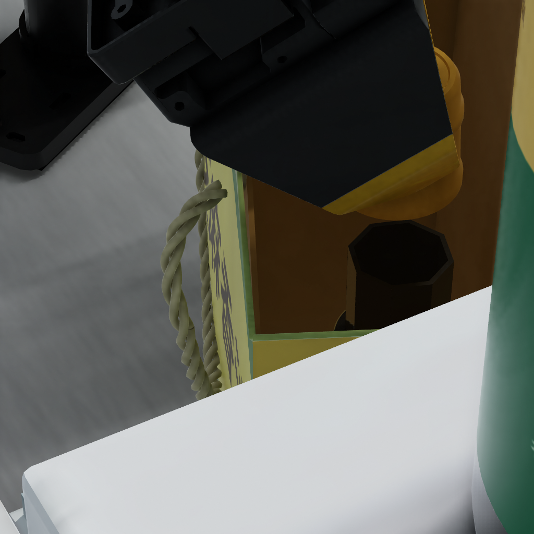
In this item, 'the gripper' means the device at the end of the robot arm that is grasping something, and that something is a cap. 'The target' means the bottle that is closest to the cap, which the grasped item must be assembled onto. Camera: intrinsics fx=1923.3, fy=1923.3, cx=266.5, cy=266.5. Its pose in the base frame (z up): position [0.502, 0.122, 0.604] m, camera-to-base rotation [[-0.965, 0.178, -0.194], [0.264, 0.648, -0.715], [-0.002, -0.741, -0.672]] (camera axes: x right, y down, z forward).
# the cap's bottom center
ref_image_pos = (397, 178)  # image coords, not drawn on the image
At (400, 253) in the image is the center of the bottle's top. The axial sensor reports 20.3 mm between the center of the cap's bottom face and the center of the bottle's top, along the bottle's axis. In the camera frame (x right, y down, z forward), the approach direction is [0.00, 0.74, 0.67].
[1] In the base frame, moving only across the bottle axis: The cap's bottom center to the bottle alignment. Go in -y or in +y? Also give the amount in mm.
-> +y, 7.0 mm
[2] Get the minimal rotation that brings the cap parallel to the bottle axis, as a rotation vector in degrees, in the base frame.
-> [0, -3, 0]
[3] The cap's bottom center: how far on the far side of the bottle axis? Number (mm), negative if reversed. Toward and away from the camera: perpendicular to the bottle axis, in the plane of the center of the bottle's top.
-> 6.7
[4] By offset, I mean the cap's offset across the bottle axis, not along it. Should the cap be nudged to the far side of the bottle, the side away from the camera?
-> No
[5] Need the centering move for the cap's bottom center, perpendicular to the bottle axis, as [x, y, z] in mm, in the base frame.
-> [0.5, 7.0, 0.0]
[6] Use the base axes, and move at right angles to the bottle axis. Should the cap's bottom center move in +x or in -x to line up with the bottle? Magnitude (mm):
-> +x, 0.5 mm
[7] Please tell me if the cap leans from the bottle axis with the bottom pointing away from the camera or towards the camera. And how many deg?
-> Away, 0.7°
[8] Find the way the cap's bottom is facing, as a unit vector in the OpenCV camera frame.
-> [0.06, 0.74, 0.68]
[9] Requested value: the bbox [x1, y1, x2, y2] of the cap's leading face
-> [333, 137, 462, 220]
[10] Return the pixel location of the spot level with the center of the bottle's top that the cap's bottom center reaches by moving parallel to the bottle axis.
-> (394, 236)
